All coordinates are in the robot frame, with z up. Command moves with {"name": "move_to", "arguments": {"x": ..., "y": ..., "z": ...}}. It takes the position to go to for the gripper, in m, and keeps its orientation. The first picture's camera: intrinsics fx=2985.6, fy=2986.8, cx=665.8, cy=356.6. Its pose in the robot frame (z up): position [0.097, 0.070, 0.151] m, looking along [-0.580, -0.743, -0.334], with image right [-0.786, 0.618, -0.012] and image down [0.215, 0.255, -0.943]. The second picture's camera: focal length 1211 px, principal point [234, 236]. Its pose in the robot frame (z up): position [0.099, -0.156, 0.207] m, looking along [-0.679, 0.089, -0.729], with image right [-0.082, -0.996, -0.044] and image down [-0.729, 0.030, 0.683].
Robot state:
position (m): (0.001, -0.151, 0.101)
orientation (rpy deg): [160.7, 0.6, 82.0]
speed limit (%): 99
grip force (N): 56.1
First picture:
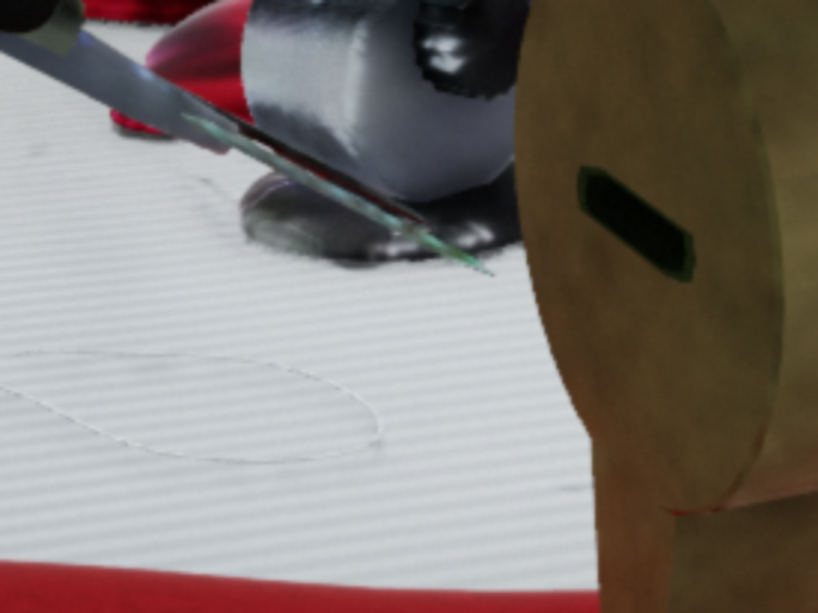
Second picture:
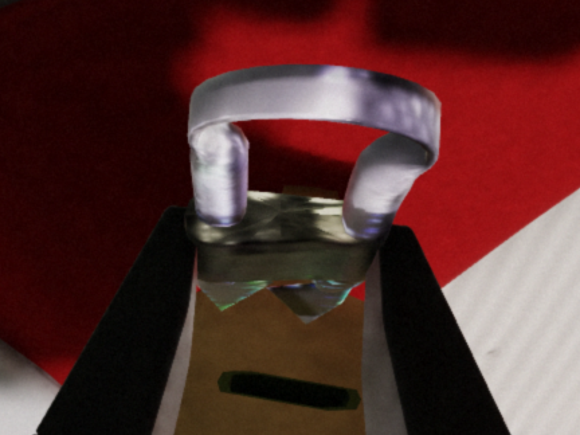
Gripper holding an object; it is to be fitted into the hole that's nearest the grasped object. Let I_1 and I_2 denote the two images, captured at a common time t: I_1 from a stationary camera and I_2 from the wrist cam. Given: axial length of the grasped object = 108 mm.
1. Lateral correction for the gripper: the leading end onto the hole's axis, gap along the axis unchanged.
{"name": "move_to", "arguments": {"x": 0.000, "y": -0.158, "z": 0.099}}
